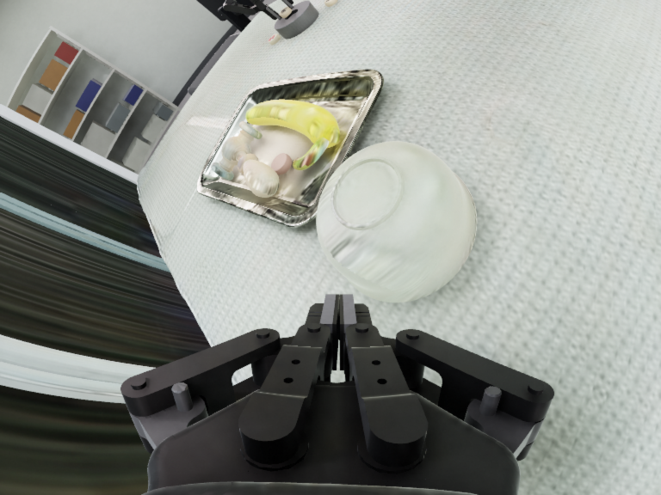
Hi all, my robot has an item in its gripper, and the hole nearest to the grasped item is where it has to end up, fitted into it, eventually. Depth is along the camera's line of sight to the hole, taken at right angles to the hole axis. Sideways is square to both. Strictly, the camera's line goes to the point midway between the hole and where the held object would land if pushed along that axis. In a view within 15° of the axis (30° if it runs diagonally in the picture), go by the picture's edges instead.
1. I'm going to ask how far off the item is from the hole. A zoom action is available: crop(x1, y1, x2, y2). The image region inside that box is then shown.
crop(220, 0, 320, 100)
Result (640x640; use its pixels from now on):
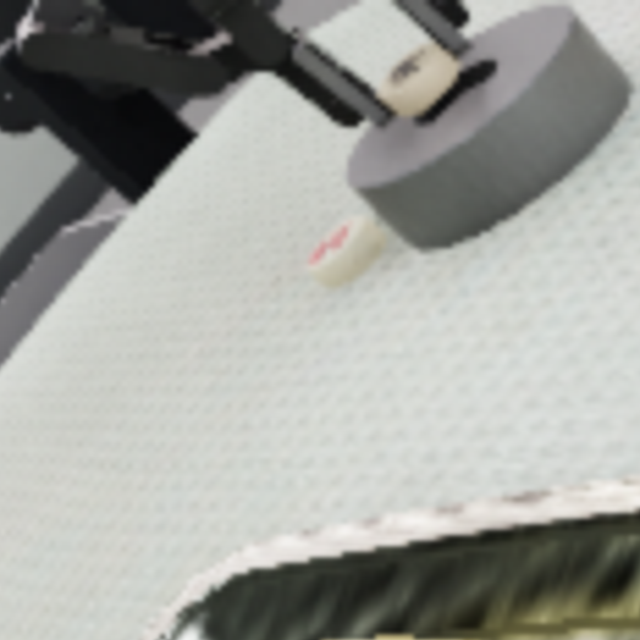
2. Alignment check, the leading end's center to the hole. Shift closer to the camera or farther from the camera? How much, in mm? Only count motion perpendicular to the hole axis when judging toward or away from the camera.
Hard to tell from this view: probably between 20.0 mm closer and 4.0 mm farther. A closer look or another angle would help.
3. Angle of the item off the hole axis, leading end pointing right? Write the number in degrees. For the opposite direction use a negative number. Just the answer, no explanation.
+5
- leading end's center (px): (431, 90)
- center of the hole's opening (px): (455, 92)
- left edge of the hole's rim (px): (415, 124)
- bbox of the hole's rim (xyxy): [414, 59, 497, 126]
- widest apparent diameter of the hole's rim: 103 px
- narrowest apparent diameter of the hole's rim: 28 px
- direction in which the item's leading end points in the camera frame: [0.61, 0.24, 0.76]
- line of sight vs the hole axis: 73°
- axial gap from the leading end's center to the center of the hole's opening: 4.1 mm
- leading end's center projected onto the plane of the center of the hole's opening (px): (440, 99)
